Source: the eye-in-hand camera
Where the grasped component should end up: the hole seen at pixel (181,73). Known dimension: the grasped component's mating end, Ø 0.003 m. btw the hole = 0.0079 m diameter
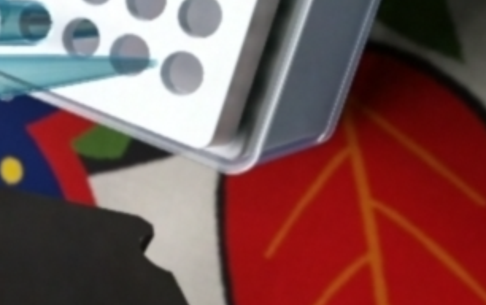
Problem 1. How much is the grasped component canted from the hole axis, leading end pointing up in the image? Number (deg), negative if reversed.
1
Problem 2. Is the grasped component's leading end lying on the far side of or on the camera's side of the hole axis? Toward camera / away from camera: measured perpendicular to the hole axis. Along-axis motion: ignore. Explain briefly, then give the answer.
Leading end at [155, 62], hole at [181, 73]
Gap along the axis ≈ 17.0 mm
Pushed straight in, it lands at [198, 60]
Its miss has a component of 17.6 px towards the camera
Scale that way ≈ 5.5 px/mm
Offset = 17.6 / 5.5 = 3.2 mm
So: camera's side
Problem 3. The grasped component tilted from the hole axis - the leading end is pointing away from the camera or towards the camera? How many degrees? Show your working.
If it were straight, the grasped component would be seen about 25° from end-on
It's seen about 38° from end-on
Its back end leans 38 - 25 = 13° away from the camera, so its leading end points towards the camera
So: 13 deg towards
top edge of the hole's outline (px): [180, 51]
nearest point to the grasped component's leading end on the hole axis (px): [137, 76]
